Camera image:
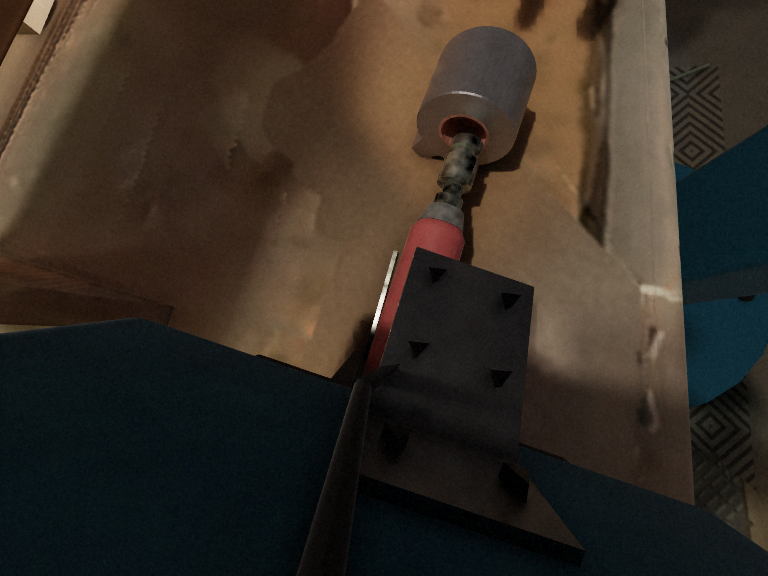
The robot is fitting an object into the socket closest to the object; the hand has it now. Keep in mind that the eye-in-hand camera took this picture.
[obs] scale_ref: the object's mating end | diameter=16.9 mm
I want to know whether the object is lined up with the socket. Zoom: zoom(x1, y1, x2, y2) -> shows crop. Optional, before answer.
zoom(370, 100, 550, 280)
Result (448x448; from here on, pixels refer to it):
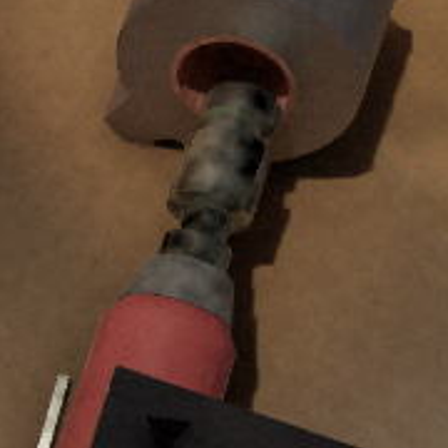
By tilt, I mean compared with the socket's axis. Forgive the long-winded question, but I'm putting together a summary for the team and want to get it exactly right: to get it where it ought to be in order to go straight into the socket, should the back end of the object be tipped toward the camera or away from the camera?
Toward
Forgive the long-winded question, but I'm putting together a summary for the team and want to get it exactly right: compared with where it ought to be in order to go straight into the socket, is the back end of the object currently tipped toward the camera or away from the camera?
Away
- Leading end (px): (244,101)
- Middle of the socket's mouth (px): (231,85)
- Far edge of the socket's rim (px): (219,120)
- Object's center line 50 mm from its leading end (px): (167,337)
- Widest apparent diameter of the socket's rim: 114 px
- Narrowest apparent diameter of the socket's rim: 79 px
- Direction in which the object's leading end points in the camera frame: [0.32, -0.95, 0.05]
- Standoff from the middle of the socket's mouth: 1.8 mm
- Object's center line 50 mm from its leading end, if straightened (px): (162,329)
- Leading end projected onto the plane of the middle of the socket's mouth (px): (247,93)
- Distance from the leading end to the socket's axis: 3.5 mm
